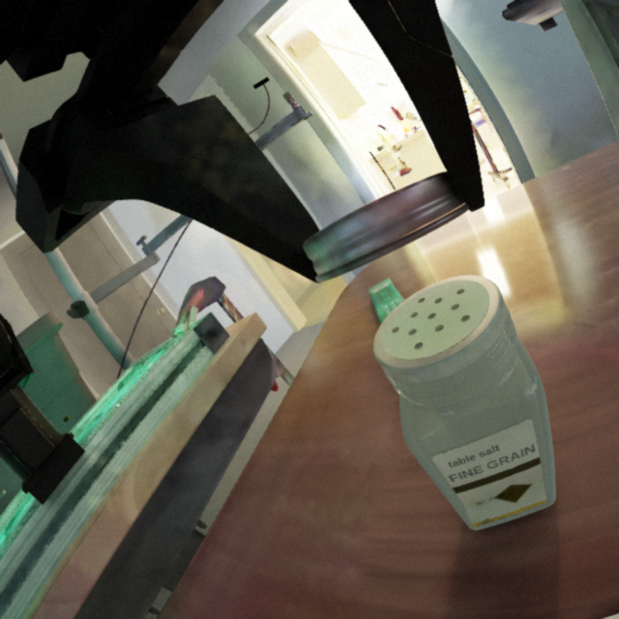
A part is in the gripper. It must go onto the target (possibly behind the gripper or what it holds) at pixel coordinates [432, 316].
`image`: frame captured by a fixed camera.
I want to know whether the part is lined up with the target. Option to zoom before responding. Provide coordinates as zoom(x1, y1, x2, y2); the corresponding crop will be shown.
zoom(270, 160, 610, 500)
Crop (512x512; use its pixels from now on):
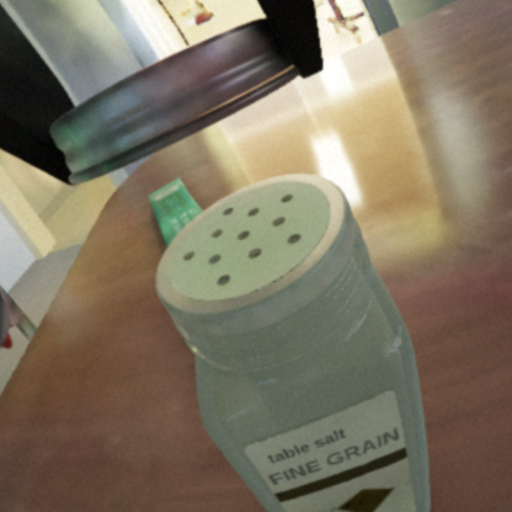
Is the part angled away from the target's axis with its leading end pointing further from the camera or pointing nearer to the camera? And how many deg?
11 deg nearer
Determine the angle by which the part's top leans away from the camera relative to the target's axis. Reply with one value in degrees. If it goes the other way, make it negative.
11
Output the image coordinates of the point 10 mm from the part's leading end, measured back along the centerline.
[160, 74]
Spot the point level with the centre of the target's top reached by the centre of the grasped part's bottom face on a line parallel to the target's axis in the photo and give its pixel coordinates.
[242, 224]
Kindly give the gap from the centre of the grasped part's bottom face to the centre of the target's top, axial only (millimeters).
21.7
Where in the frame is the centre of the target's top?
[245, 235]
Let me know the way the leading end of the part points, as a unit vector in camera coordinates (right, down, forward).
[0.46, 0.88, 0.13]
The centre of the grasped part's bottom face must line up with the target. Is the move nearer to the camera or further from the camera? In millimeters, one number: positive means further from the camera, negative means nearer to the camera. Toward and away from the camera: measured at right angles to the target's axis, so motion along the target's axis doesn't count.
-4.2
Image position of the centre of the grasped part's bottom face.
[187, 126]
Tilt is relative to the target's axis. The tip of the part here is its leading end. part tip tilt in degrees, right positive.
-5
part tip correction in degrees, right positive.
5
